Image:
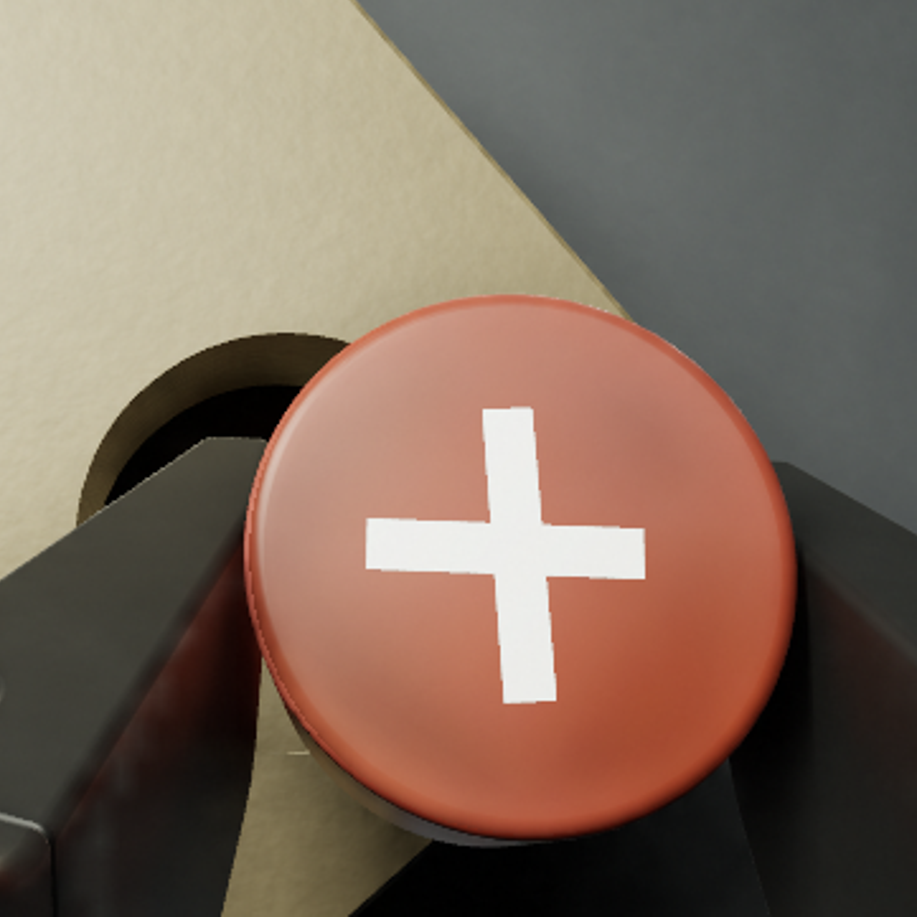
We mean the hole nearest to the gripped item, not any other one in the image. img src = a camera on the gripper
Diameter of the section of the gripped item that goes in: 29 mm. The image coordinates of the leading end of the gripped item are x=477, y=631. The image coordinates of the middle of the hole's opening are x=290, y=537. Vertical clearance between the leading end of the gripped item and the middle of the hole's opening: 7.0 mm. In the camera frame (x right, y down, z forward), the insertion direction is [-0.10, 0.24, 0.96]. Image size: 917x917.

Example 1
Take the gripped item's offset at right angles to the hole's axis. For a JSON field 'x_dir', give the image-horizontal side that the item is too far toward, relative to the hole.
right
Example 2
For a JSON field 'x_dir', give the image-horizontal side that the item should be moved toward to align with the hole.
left
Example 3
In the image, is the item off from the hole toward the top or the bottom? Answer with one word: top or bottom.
bottom
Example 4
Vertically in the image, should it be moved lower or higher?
Higher
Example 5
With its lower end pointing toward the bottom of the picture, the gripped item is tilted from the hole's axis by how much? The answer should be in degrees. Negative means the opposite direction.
4
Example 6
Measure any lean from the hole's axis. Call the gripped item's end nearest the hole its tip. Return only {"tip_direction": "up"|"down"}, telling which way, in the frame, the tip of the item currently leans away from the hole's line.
{"tip_direction": "down"}
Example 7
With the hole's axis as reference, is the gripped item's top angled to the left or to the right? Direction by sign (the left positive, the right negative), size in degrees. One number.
3
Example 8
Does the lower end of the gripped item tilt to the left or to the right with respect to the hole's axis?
right
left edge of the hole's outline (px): x=74, y=535
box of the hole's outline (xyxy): [75, 332, 499, 753]
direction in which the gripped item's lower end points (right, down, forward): [-0.04, 0.32, 0.95]
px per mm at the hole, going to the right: 13.7
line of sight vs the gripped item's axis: 10 deg
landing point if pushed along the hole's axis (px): x=463, y=637
